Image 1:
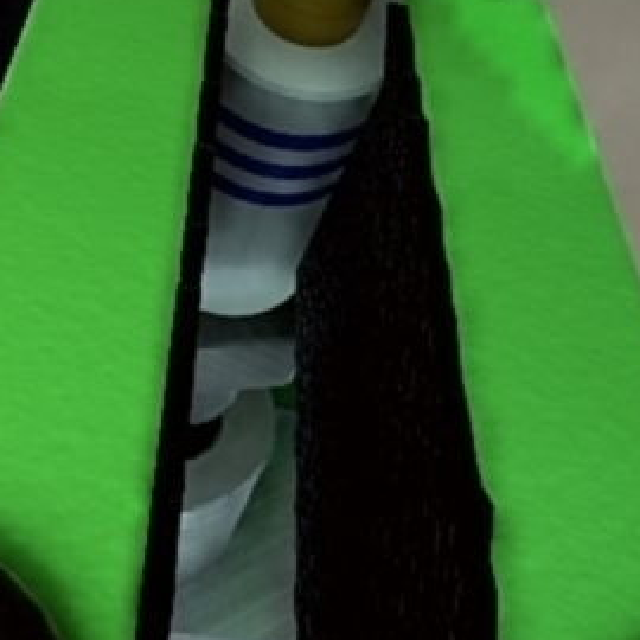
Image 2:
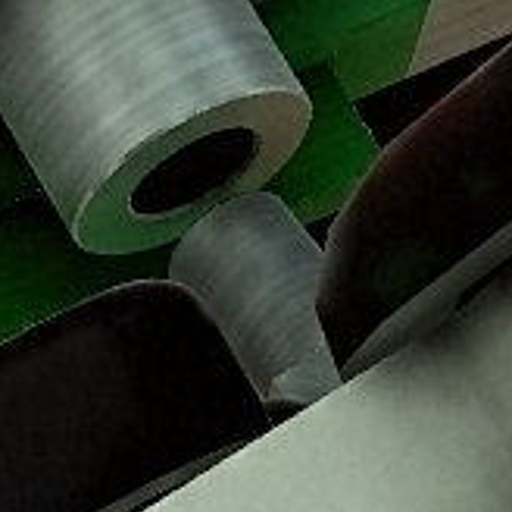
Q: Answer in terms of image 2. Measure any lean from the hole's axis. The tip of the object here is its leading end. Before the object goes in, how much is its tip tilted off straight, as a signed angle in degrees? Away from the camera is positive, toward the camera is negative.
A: +11°

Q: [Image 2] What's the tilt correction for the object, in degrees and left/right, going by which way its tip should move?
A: 7° right
